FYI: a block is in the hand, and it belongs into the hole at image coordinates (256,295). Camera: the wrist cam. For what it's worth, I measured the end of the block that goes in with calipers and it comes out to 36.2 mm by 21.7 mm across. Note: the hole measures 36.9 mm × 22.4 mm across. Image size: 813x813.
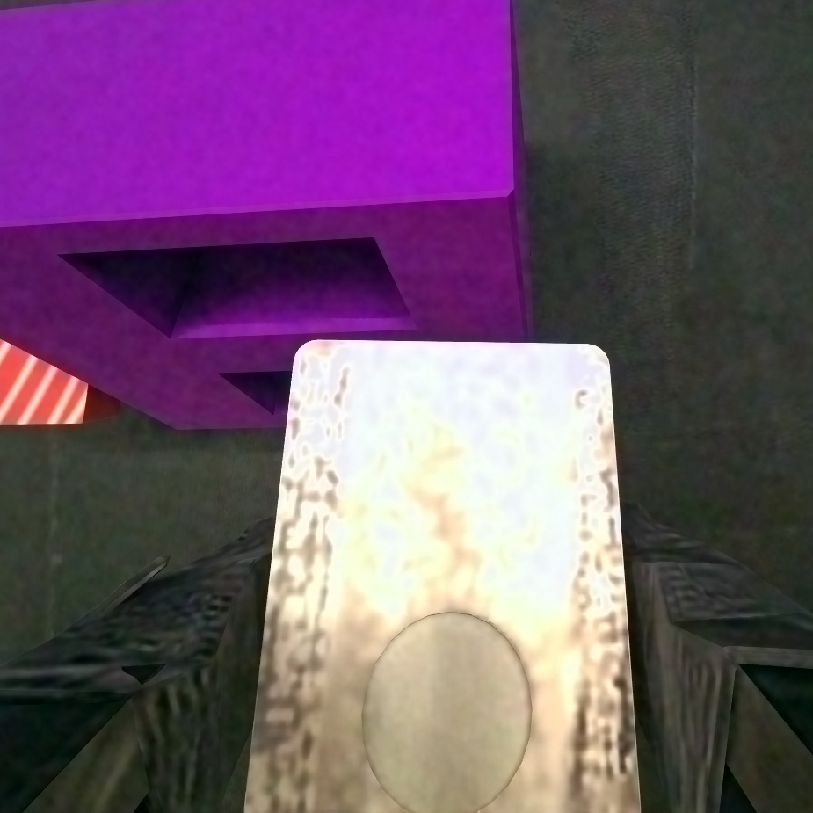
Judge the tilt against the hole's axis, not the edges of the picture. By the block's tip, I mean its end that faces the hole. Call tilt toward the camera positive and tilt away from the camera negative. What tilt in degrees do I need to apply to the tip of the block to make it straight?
-15°
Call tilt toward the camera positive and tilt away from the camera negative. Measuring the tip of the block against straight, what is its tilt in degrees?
+15°
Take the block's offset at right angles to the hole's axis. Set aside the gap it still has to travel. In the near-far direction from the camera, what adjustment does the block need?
Move it nearer the camera.
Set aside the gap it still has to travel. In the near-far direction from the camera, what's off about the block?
It's too far from the camera.
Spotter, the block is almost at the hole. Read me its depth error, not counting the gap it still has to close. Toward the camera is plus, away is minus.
-1.3 mm
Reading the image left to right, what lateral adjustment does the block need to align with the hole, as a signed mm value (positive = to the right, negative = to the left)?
-26.2 mm
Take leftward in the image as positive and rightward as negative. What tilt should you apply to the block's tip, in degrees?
-4°
